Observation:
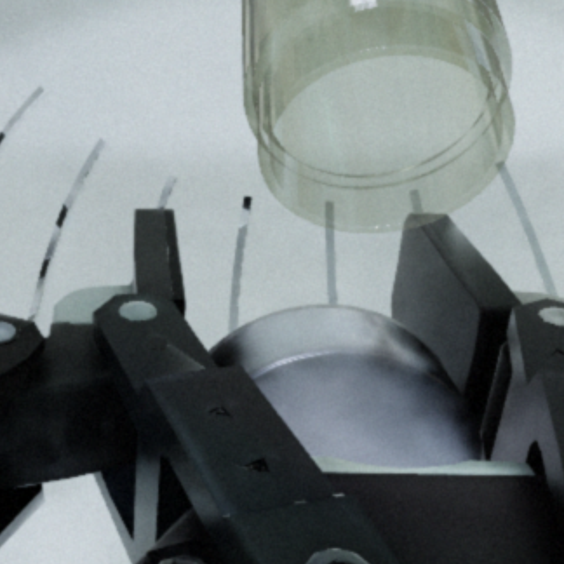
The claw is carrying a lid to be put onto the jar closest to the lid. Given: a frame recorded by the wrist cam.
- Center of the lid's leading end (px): (311, 430)
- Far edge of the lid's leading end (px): (337, 539)
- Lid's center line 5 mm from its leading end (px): (318, 448)
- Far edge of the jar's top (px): (387, 234)
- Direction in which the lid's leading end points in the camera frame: [-0.01, -0.41, 0.91]
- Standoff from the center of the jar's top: 34 mm
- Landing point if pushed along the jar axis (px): (301, 269)
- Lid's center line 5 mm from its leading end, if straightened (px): (312, 458)
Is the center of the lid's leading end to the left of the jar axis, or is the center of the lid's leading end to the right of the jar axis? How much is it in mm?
15 mm left
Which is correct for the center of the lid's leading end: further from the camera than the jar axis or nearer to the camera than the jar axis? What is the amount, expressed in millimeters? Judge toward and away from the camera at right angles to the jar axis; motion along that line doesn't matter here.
26 mm further
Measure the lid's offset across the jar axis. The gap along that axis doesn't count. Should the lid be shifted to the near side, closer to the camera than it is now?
Yes
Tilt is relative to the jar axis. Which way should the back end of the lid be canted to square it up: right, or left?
It should be canted left.
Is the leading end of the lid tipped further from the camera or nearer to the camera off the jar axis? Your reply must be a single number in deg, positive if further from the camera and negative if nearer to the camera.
24
